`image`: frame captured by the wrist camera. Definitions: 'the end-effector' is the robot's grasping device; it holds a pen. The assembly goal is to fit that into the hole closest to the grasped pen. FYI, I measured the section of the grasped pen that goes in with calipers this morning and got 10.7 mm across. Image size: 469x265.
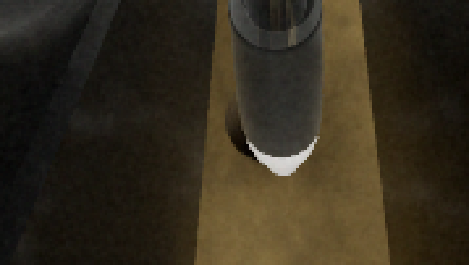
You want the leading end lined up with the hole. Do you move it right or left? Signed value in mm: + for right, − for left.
-1.2

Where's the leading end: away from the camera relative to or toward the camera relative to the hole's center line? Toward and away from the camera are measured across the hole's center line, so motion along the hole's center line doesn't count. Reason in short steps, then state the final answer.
Leading end at (283, 162), hole at (269, 117)
Gap along the axis ≈ 0.1 mm
Pushed straight in, it lands at (283, 162)
Its miss has a component of 46.4 px toward the camera
Scale that way ≈ 6.95 px/mm
Offset = 46.4 / 6.95 = 6.7 mm
So: Toward

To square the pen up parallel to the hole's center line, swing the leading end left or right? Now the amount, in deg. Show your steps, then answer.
Leading end at (283, 162)
50 mm back along its center line: (276, 19)
If it were straight, that would be at (266, 17)
The difference has a component of 9.7 px right
At about 8.98 px/mm, that's 9.7 / 8.98 = 1.1 mm
Its rear end leans asin(1.1 / 50) = 1° that way, so its leading end points left
So: Right, 1°

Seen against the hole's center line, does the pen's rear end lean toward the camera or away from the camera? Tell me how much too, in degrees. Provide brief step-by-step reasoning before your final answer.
If it were straight, the pen would be seen about 18° from end-on
It's seen about 17° from end-on
Its rear end leans 18 - 17 = 1° toward the camera, so its leading end points away from the camera
So: Toward, 1°

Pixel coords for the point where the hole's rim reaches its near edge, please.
(275, 162)

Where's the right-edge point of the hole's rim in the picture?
(313, 111)

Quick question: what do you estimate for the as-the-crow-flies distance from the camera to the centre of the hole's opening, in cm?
19.5 cm

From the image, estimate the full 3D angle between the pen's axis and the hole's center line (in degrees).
1°
